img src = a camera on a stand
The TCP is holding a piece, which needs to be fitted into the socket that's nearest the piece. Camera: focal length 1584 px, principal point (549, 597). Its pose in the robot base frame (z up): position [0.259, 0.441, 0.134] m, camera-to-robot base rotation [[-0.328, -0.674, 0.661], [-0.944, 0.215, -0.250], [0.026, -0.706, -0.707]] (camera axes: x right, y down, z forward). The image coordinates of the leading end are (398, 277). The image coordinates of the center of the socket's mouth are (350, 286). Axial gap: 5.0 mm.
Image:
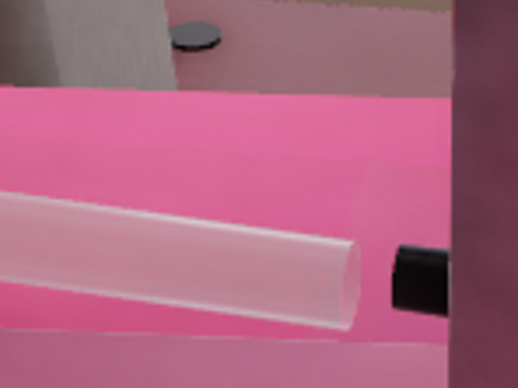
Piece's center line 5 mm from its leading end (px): (444, 283)
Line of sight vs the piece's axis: 79 degrees
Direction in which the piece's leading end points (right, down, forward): [-0.99, -0.14, 0.07]
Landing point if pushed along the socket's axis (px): (351, 270)
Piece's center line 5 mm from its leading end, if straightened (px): (444, 283)
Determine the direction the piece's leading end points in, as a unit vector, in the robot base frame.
[0.47, 0.88, 0.02]
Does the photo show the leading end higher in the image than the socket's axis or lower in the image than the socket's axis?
Higher
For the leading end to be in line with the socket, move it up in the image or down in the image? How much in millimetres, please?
1.6 mm down
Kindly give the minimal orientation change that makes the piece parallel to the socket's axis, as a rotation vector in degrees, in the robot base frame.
[1, 0, -1]
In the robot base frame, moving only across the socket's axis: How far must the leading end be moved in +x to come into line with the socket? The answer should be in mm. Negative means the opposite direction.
-0.5
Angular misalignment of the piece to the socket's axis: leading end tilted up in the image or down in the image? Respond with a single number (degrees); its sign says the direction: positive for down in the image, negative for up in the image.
1
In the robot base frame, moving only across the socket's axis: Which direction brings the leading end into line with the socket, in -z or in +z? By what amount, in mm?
1.5 mm -z
